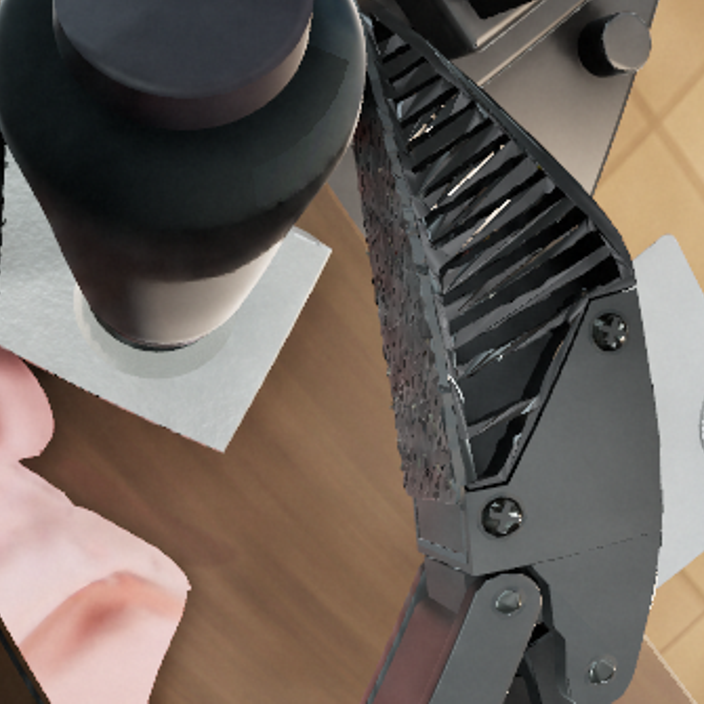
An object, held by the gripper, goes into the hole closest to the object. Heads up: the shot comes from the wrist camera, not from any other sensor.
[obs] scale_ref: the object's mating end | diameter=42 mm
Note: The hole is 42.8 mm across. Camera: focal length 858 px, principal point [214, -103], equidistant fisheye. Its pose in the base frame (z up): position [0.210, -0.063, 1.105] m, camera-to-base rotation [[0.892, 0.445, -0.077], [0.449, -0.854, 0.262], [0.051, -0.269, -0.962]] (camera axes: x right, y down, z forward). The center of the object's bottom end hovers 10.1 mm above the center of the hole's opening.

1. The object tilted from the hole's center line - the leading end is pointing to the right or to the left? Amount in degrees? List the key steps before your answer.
Leading end at [163, 276]
50 mm back along its center line: [167, 215]
If it were straight, that would be at [161, 319]
The difference has a component of 6.0 px to the right
At about 5.18 px/mm, that's 6.0 / 5.18 = 1.2 mm
Its rear end leans asin(1.2 / 50) = 1° that way, so its leading end points to the left
Final answer: 1° left
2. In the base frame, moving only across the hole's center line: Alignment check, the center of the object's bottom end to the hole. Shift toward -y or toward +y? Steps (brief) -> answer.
Move to the right ≈ -2.0 mm, along [0.89, 0.45, 0.00]
Move toward the bottom of the picture ≈ 8.9 mm, along [0.45, -0.89, 0.00]
y: -2.0 × 0.45 + 8.9 × -0.89 = -8.8 mm
Final answer: -y
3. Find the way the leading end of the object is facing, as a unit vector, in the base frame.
[0.16, -0.37, -0.91]
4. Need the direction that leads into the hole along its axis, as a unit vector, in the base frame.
[0.00, 0.00, -1.00]
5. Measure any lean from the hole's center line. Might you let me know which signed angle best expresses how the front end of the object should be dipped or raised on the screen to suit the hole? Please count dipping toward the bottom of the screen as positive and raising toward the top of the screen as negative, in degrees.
-24°
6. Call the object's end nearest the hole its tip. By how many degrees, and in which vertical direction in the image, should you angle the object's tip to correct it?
24° up
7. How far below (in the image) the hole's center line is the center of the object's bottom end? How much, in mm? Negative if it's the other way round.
-8.9
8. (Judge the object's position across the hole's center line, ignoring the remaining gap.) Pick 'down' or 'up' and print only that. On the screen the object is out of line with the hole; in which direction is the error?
up
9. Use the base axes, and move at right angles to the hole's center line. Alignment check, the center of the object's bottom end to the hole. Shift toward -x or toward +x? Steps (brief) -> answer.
Move to the right ≈ -2.0 mm, along [0.89, 0.45, 0.00]
Move toward the bottom of the picture ≈ 8.9 mm, along [0.45, -0.89, 0.00]
x: -2.0 × 0.89 + 8.9 × 0.45 = 2.2 mm
Final answer: +x
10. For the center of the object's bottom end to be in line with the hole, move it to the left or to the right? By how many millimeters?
2.0 mm left
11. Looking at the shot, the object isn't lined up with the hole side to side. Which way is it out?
Right
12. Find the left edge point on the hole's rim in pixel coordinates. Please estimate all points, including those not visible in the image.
[73, 300]
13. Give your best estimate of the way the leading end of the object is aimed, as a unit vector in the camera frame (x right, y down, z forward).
[-0.07, 0.64, 0.77]
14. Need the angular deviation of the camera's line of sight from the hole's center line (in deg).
12
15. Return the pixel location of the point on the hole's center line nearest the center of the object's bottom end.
[155, 310]
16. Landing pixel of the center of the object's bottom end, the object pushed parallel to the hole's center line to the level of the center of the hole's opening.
[163, 270]
